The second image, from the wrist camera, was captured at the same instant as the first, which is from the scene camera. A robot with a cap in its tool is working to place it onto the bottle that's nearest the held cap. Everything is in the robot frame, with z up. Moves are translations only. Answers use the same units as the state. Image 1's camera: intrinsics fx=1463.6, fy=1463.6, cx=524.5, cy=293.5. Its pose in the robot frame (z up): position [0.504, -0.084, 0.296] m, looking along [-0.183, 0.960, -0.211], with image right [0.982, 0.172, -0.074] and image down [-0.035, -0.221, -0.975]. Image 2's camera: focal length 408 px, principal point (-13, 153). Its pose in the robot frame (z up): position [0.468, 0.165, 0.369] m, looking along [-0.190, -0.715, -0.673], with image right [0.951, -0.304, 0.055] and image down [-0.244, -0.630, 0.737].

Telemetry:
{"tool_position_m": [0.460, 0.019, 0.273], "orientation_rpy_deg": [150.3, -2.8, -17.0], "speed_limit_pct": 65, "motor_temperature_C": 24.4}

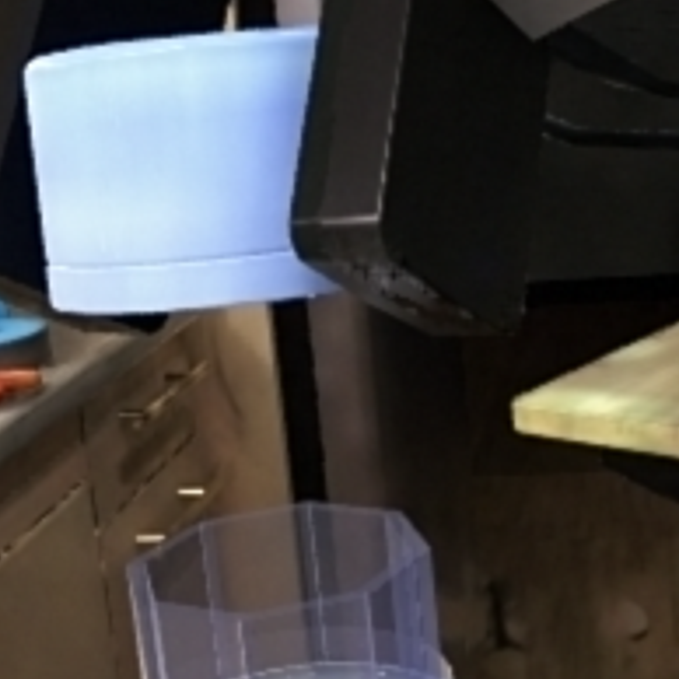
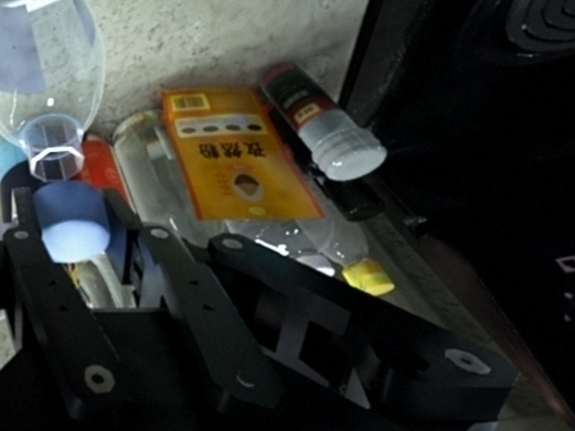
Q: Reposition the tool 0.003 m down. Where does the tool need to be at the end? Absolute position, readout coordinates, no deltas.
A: [0.460, 0.019, 0.270]

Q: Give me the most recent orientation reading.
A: [150.3, -2.8, -17.0]
